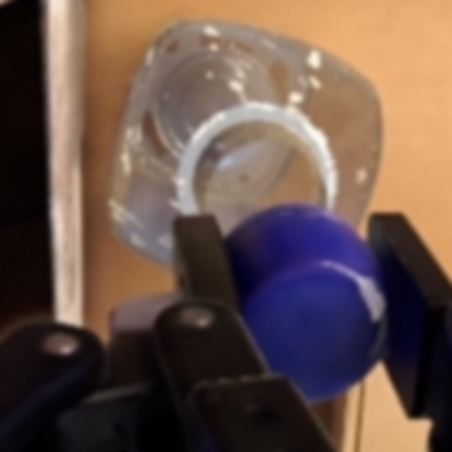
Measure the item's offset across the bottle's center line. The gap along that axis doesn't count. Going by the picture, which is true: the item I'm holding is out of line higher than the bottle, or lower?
lower
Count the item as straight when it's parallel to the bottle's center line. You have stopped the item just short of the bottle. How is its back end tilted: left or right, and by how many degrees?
Right, 4°
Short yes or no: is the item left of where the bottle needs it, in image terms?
No
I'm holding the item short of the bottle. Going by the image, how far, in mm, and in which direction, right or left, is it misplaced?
3.6 mm, right
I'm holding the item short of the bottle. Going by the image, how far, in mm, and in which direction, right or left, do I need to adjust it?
3.6 mm, left
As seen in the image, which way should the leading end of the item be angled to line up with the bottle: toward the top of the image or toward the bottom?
bottom
